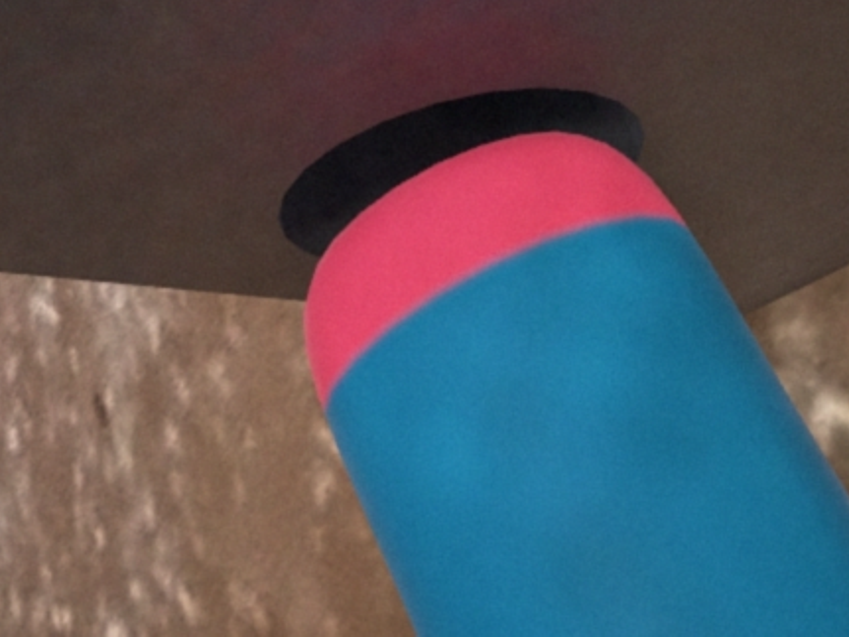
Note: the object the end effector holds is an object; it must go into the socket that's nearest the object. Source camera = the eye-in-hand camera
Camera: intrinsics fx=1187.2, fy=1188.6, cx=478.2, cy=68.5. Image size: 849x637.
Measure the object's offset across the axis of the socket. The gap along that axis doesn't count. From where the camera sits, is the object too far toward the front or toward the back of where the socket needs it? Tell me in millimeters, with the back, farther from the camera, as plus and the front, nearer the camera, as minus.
-3.4 mm

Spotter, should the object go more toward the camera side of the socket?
No

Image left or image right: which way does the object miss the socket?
Image left

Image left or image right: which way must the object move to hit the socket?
Image right

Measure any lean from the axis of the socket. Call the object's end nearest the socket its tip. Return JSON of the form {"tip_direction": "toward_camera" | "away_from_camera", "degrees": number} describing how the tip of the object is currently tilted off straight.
{"tip_direction": "away_from_camera", "degrees": 2}

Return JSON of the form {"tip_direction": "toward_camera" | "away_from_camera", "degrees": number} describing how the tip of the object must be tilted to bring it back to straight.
{"tip_direction": "toward_camera", "degrees": 2}

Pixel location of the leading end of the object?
(458, 222)

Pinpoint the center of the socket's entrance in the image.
(465, 186)

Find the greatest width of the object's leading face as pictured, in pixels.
333 px

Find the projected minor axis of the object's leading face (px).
134 px

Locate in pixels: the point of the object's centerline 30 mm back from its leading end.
(636, 575)

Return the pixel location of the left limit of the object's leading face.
(306, 294)

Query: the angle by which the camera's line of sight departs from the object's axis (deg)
66 degrees

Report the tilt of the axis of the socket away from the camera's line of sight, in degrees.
66 degrees

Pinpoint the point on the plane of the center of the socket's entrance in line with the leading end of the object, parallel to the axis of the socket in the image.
(446, 174)

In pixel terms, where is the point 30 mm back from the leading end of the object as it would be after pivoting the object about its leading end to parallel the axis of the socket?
(555, 609)
